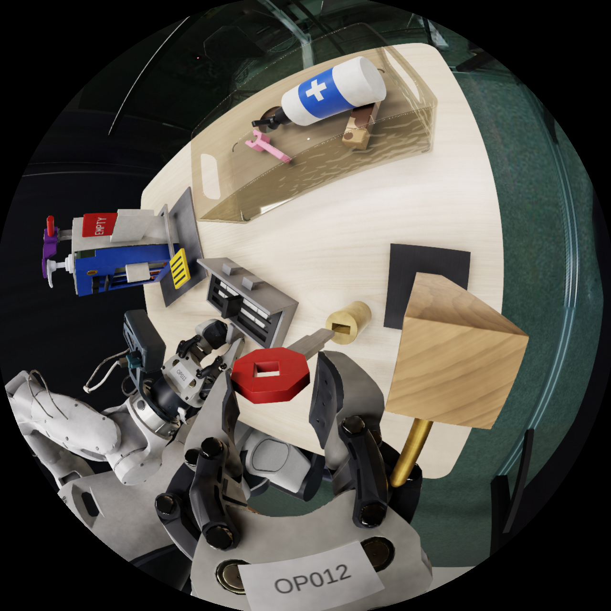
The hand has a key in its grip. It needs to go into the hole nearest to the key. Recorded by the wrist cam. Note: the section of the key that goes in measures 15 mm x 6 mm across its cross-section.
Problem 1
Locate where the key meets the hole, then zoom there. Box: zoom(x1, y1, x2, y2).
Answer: zoom(270, 280, 370, 380)
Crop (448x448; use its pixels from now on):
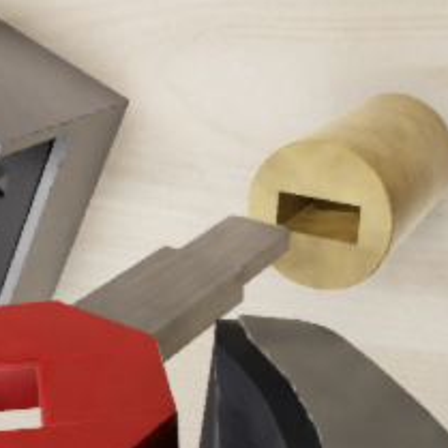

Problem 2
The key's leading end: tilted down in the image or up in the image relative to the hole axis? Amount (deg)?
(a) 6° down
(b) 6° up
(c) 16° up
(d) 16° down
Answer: b

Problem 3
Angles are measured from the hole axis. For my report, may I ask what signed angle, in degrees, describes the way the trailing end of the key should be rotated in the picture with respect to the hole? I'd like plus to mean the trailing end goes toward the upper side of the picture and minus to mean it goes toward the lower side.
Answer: +6°

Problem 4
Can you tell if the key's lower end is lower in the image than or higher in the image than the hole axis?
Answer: higher

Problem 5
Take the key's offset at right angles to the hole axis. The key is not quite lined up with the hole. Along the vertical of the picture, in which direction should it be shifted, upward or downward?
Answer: Downward

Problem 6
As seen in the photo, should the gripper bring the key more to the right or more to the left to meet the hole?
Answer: It should bring it more to the right.

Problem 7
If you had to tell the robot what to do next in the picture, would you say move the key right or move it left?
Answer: I'd say move it right.

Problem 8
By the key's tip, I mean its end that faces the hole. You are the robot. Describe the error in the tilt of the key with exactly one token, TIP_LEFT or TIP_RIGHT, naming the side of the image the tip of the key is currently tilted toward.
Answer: TIP_RIGHT

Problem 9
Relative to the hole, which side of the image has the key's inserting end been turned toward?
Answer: Right

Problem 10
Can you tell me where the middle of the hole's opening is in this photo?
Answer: [317, 217]

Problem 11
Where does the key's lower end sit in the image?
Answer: [267, 226]

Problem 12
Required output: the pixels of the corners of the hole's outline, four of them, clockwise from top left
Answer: [278, 190], [361, 206], [357, 244], [275, 228]

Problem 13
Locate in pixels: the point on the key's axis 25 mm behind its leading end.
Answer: [183, 286]

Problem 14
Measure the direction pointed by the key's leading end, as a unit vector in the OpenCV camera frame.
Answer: [0.59, -0.28, 0.76]

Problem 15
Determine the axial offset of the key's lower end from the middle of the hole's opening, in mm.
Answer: 17.0

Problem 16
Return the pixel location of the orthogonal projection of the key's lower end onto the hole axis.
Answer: [282, 245]

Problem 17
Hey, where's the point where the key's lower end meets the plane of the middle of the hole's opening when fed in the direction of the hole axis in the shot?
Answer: [304, 199]
